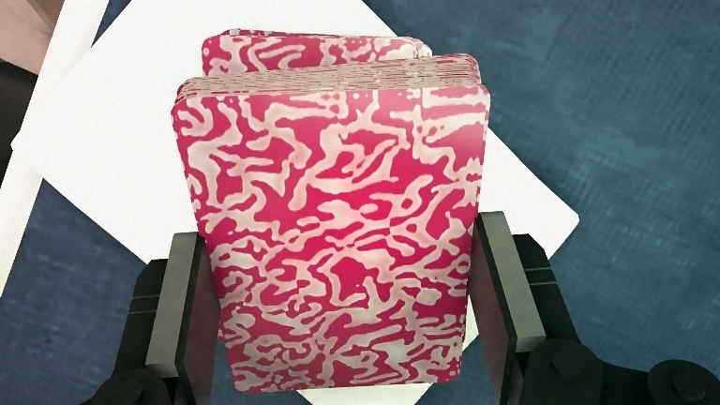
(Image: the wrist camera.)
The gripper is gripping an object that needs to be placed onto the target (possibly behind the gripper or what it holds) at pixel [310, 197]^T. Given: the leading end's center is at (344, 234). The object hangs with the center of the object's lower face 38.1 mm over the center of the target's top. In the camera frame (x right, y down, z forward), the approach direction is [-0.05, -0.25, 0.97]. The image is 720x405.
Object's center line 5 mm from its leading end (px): (344, 249)
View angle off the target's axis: 14 degrees
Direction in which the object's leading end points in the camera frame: [-0.05, -0.63, 0.77]
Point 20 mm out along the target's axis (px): (308, 216)
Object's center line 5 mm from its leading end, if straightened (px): (344, 240)
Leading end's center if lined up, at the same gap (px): (306, 237)
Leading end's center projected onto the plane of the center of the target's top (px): (340, 194)
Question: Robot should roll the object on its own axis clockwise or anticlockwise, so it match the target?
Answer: clockwise
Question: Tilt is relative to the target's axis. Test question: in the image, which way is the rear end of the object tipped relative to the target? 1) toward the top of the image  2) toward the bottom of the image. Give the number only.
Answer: 2
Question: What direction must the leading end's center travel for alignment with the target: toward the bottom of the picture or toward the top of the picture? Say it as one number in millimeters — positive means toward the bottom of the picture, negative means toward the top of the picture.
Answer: 0.7
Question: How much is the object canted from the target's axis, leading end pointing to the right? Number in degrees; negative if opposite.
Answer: -1
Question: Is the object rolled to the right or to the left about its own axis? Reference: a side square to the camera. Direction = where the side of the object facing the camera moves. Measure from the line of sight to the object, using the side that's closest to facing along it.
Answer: Left
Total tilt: 25 degrees
